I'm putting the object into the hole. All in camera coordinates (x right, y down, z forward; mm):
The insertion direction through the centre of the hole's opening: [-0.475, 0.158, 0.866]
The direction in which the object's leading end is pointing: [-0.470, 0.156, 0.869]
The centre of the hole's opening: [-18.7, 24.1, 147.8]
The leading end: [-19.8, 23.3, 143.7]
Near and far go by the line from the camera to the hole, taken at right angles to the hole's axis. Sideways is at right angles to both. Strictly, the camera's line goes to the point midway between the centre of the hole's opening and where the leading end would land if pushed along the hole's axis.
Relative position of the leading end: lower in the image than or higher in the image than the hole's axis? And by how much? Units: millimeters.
Higher, 0.3 mm
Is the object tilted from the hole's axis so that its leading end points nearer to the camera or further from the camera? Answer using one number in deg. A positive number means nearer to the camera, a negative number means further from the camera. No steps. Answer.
0
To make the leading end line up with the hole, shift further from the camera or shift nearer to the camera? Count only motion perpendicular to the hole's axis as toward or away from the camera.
Further
